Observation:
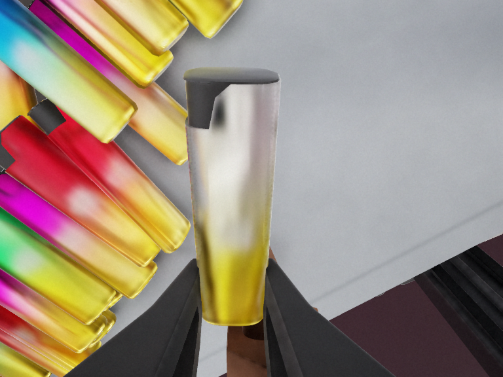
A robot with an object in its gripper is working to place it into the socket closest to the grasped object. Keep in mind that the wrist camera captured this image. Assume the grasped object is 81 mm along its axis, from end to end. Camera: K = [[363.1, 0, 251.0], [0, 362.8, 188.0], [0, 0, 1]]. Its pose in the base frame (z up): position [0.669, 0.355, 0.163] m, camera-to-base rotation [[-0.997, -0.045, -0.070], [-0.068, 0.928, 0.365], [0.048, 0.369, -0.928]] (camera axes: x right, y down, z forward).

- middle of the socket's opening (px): (275, 327)
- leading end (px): (233, 314)
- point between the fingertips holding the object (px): (232, 273)
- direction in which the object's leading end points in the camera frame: [-0.02, 0.83, 0.56]
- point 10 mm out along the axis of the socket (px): (276, 303)
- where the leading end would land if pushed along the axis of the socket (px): (233, 327)

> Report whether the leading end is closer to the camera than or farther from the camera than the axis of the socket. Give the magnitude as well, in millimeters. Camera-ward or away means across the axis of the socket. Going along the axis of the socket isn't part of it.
0.7 mm closer

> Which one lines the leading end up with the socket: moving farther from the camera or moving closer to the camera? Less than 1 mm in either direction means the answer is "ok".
ok

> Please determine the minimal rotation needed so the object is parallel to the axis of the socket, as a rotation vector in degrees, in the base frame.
[13, 1, 0]

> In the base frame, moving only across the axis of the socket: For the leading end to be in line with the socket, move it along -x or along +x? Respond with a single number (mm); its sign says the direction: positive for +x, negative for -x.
-14.5

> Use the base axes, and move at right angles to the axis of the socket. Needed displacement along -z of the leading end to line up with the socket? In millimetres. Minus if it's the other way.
-0.3

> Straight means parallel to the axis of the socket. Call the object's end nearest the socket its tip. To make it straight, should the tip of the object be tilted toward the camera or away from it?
The tip should be tilted 12° toward the camera.

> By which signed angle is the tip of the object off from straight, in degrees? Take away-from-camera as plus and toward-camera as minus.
+12°

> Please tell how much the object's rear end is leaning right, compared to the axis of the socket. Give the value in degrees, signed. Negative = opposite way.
1
